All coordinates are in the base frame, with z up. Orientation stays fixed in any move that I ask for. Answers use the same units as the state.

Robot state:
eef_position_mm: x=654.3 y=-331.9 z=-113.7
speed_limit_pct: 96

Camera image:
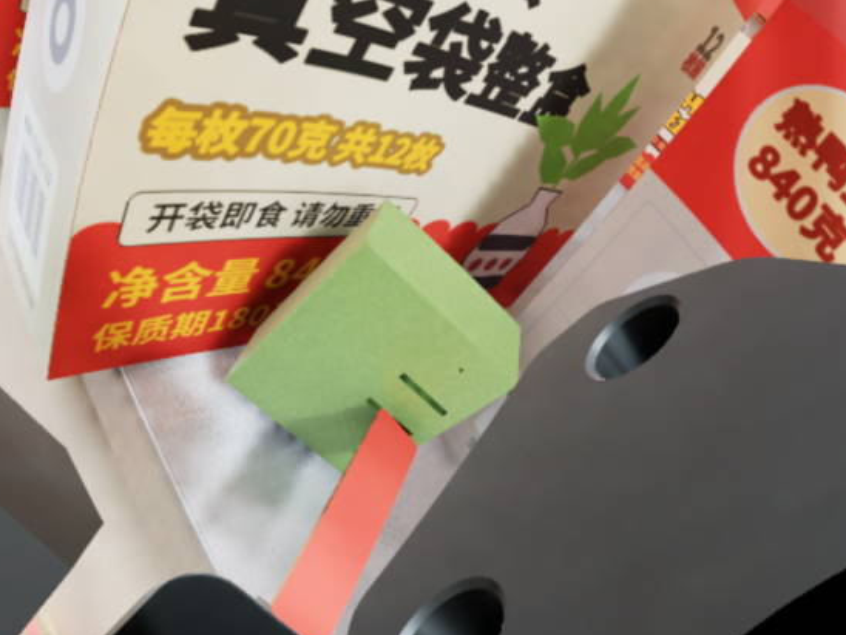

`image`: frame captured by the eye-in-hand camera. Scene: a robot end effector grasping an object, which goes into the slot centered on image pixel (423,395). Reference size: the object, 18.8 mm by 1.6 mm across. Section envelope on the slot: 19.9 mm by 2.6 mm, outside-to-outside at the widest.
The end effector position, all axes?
x=654.3 y=-331.9 z=-113.7
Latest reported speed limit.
96%
